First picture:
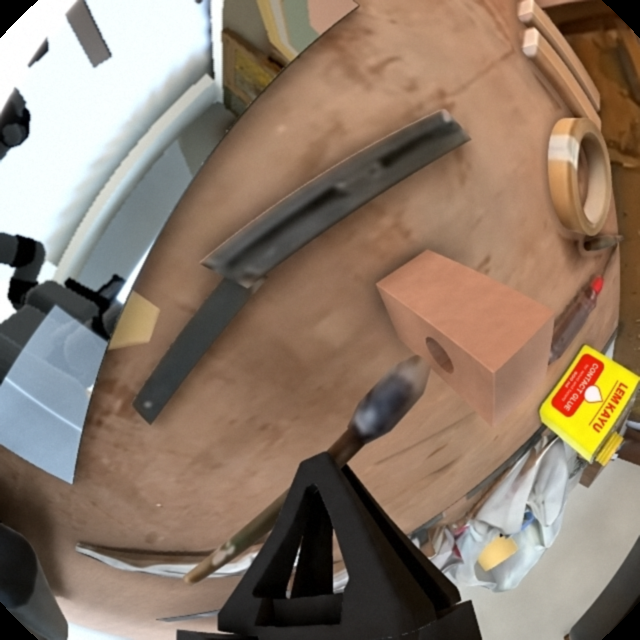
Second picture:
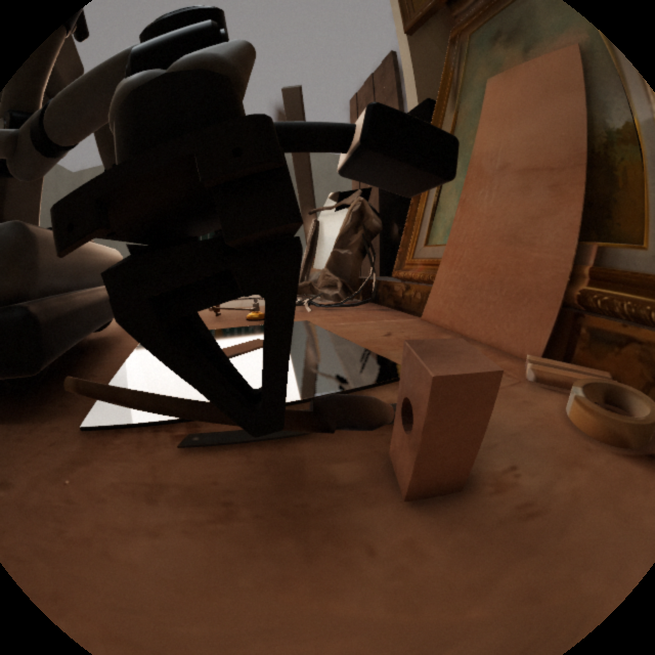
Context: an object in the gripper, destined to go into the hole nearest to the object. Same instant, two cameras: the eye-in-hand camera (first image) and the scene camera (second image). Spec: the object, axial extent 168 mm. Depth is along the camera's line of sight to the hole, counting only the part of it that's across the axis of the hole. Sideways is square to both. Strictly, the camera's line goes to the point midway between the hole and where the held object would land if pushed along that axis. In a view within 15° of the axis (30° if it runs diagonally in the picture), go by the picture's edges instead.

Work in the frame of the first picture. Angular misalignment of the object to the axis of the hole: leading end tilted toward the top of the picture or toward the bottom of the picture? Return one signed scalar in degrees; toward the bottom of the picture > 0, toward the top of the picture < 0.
-13
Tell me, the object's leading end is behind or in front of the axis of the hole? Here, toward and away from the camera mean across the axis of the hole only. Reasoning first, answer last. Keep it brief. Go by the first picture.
The first picture: leading end at (423, 361), hole at (439, 355)
The second picture: leading end at (390, 413), hole at (406, 416)
Let g be the gap along the axis, d the offset away from the first picture's camera, and s the offset downward in the first picture
s ≈ -2.2 mm
In the first picture it looks 7.0 mm out along the axis: 0.95 g + 0.3 d = 7.0
In the second picture it looks -1.7 mm across the axis (down is positive): 0.96 d - 0.27 s = -1.7
Solving: g = 8.1 mm, d = -2.4 mm
Answer: In front
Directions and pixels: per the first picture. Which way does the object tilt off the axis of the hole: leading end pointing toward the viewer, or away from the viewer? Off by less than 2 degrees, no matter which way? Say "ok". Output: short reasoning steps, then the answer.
If it were straight, the object would be seen about 76° from end-on
It's seen about 76° from end-on
Its tail end leans 76 - 76 = 0°
Answer: ok
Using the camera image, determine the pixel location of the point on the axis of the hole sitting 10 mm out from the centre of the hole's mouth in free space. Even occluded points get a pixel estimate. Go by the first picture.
(421, 368)
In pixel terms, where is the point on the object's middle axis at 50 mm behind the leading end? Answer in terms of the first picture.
(342, 451)
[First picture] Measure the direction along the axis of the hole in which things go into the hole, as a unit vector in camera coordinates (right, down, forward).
[0.83, -0.55, 0.04]
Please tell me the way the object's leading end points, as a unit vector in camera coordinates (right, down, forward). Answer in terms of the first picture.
[0.69, -0.72, 0.12]
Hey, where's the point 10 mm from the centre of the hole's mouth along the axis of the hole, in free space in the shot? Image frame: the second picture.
(388, 417)
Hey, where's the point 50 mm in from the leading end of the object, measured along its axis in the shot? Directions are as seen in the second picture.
(292, 409)
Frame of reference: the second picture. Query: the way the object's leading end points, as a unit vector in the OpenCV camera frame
[0.97, 0.12, 0.22]
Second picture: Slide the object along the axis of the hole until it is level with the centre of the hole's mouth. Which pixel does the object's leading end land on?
(405, 412)
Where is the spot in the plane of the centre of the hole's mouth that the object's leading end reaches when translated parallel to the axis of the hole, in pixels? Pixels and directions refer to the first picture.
(437, 350)
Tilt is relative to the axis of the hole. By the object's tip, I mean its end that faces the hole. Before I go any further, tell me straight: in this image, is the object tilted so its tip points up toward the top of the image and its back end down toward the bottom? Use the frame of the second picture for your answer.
No
